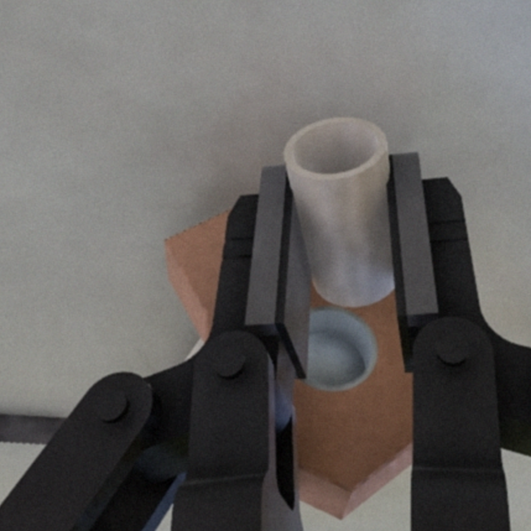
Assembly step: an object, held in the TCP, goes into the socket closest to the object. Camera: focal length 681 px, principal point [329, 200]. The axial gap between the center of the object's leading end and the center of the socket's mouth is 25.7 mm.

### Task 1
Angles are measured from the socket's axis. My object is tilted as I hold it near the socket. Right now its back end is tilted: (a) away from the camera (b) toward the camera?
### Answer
a
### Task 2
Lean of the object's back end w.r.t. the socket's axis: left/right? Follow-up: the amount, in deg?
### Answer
Left, 16°
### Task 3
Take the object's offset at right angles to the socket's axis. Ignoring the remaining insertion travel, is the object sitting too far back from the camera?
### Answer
Yes.
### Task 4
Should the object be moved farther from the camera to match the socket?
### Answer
No
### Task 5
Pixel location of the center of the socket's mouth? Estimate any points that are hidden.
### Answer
[330, 346]
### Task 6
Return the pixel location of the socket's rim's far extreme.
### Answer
[338, 311]
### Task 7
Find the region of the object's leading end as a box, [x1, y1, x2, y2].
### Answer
[312, 242, 400, 307]
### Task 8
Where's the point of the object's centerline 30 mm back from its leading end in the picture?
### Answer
[337, 163]
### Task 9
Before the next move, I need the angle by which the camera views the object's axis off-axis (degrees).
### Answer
44°
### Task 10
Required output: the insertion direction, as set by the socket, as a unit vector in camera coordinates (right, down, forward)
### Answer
[-0.11, 0.66, 0.74]
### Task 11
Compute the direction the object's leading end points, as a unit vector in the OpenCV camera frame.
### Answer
[0.14, 0.75, 0.64]
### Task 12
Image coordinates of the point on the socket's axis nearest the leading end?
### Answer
[343, 285]
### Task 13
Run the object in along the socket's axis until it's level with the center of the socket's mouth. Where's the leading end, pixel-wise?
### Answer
[341, 334]
